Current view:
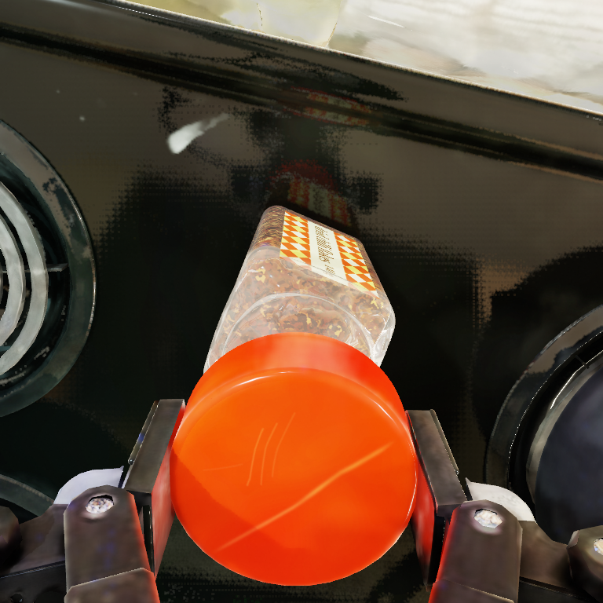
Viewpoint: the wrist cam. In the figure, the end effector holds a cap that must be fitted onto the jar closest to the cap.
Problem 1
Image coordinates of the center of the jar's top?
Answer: (296, 396)
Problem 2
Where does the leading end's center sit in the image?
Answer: (294, 435)
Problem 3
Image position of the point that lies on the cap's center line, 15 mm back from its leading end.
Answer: (292, 469)
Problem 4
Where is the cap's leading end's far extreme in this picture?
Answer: (291, 528)
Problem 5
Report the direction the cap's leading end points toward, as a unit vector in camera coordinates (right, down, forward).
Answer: [0.01, -0.31, 0.95]
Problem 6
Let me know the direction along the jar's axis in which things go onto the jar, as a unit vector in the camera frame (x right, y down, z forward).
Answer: [0.01, -0.32, 0.95]
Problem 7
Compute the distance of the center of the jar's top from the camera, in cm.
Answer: 18.3 cm
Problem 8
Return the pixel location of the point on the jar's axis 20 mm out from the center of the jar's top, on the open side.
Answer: (295, 431)
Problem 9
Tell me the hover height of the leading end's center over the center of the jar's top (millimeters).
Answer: 30.6
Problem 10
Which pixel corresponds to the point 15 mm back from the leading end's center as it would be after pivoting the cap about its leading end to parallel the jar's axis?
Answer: (293, 470)
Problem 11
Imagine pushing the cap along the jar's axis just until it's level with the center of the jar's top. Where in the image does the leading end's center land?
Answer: (296, 381)
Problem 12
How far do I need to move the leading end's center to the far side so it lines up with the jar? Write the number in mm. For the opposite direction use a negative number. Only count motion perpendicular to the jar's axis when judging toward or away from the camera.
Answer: 5.1
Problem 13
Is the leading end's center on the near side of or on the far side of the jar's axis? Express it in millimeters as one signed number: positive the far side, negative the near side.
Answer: -5.1
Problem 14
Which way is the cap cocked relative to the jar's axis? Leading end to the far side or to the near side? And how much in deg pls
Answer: 1° to the far side
